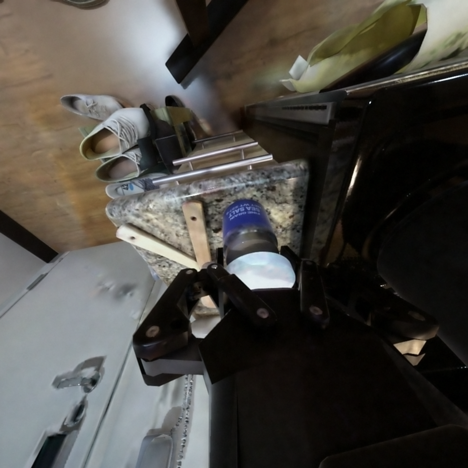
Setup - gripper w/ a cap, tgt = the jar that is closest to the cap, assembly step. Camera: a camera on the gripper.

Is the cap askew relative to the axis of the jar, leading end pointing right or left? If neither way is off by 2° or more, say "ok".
ok

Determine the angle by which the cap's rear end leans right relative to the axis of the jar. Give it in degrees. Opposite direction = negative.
-0.5

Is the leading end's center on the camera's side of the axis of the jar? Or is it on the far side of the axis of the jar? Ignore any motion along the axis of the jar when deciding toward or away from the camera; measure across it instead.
Camera's side

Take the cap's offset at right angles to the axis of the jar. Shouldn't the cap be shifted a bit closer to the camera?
No

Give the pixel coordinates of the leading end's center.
(256, 275)

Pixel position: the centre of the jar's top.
(252, 259)

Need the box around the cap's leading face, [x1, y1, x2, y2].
[222, 251, 291, 293]

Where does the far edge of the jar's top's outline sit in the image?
(256, 275)

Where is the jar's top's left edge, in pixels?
(226, 265)

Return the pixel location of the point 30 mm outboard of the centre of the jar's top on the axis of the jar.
(258, 284)

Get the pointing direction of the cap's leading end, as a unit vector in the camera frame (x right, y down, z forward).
[-0.07, -0.64, 0.76]

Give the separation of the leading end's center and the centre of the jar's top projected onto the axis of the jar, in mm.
23

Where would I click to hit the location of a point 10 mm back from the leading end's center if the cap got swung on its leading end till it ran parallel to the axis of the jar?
(258, 284)

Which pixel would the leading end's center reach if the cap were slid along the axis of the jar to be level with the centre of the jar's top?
(252, 257)
